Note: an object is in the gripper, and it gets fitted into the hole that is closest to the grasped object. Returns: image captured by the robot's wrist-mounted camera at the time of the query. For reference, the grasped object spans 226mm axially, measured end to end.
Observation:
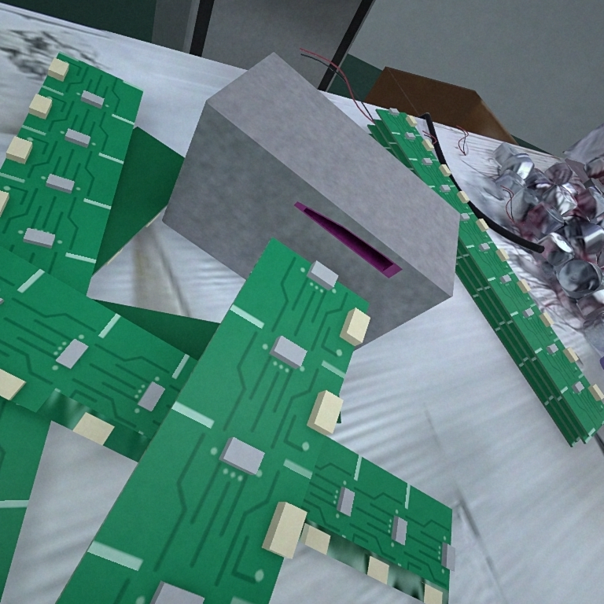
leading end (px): (323, 270)
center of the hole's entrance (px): (349, 237)
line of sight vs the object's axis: 52°
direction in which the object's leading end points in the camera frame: [0.35, -0.77, 0.53]
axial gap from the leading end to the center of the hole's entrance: 23.8 mm
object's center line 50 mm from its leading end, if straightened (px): (237, 465)
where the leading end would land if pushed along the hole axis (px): (346, 217)
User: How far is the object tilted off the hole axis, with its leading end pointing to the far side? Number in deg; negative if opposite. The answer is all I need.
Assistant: -7
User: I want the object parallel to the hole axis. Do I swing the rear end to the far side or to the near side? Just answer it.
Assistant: near side
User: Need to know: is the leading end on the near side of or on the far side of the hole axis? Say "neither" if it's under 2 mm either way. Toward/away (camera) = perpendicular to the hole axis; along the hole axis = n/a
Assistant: near side
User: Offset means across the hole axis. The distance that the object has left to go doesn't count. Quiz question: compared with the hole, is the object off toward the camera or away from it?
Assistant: Toward it
